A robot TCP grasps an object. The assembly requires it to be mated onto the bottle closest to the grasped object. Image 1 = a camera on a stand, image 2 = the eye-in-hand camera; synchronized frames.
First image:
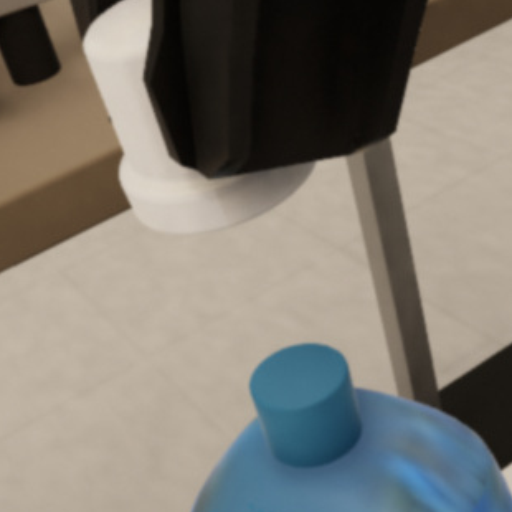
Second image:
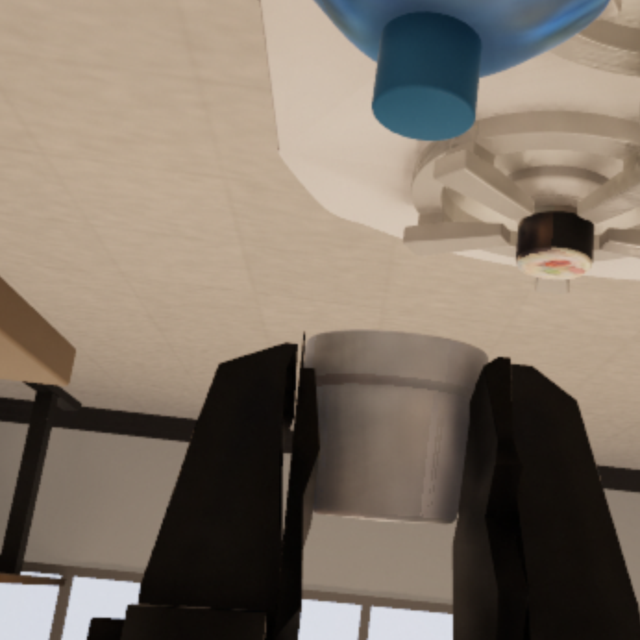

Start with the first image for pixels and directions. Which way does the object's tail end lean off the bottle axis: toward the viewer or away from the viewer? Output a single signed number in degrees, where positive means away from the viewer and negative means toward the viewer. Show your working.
Leading end at (226, 176)
10 mm back along its center line: (200, 110)
If it were straight, that would be at (204, 107)
The difference has a component of 1.8 px toward the viewer
At about 3.01 px/mm, that's 1.8 / 3.01 = 0.6 mm
Its tail end leans asin(0.6 / 10) = 3° that way, so its leading end points away from the viewer
Final answer: -3
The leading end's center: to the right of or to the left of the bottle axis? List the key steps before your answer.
Leading end at (226, 176), bottle at (297, 373)
Gap along the axis ≈ 35.4 mm
Pushed straight on, it lands at (287, 380)
Its miss has a component of 11.3 px to the left
Scale that way ≈ 6.6 px/mm
Offset = 11.3 / 6.6 = 1.7 mm
Final answer: left
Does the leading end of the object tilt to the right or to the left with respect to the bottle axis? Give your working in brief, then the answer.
Leading end at (226, 176)
10 mm back along its center line: (200, 110)
If it were straight, that would be at (204, 107)
The difference has a component of 5.7 px to the left
At about 8.02 px/mm, that's 5.7 / 8.02 = 0.7 mm
Its tail end leans asin(0.7 / 10) = 4° that way, so its leading end points to the right
Final answer: right
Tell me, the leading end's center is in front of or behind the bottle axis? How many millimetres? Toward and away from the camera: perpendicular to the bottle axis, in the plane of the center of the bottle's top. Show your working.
The first image: leading end at (226, 176), bottle at (297, 373)
The second image: leading end at (398, 348), bottle at (423, 116)
Let g be the gap along the axis, d the offset away from the first image's camera, and s the offset to the right in the first image
s ≈ -1.7 mm
In the first image it looks 27.3 mm out along the axis: 0.79 g + 0.62 d = 27.3
In the second image it looks 0.1 mm across the axis (right is positive): -0.91 d + 0.42 s = 0.1
Solving: g = 35.3 mm, d = -0.9 mm
Final answer: 0.9 mm in front
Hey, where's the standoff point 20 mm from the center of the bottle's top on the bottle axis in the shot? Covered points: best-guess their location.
(265, 266)
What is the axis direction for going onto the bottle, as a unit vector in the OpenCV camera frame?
[0.22, 0.80, 0.55]
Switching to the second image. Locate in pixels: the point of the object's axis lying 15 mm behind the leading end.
(388, 455)
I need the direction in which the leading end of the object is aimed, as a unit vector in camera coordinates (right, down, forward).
[0.08, -0.98, 0.18]
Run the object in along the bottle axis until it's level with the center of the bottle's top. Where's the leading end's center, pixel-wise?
(423, 123)
